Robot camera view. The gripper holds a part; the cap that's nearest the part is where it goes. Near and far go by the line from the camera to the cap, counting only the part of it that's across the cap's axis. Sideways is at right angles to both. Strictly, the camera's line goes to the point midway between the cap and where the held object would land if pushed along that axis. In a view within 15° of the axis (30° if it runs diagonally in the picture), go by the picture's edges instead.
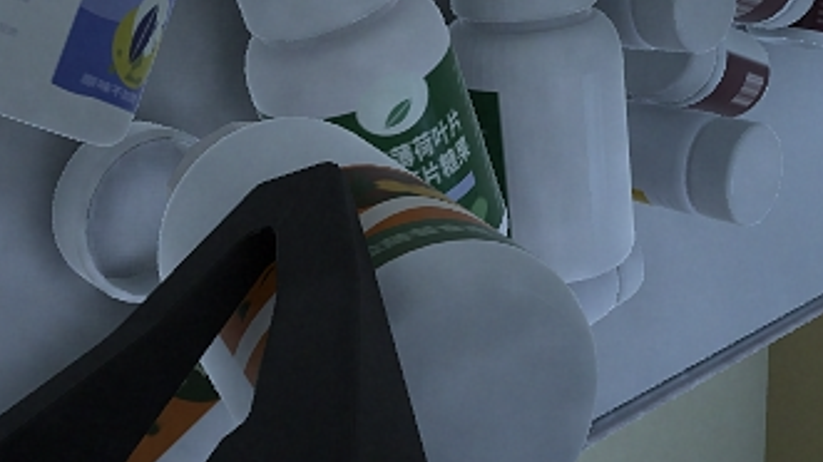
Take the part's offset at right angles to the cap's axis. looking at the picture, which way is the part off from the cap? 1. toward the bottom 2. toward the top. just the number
2
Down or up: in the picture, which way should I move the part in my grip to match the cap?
down
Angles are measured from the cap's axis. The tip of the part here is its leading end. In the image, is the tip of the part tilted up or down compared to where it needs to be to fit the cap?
up
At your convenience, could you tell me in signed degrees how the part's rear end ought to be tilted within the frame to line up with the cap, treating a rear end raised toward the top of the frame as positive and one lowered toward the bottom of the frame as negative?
+13°
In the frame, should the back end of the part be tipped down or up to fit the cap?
up
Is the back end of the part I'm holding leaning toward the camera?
Yes.
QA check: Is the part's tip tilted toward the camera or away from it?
The tip is tilted 11° away from the camera.
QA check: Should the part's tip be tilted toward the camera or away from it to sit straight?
The tip should be tilted 11° toward the camera.
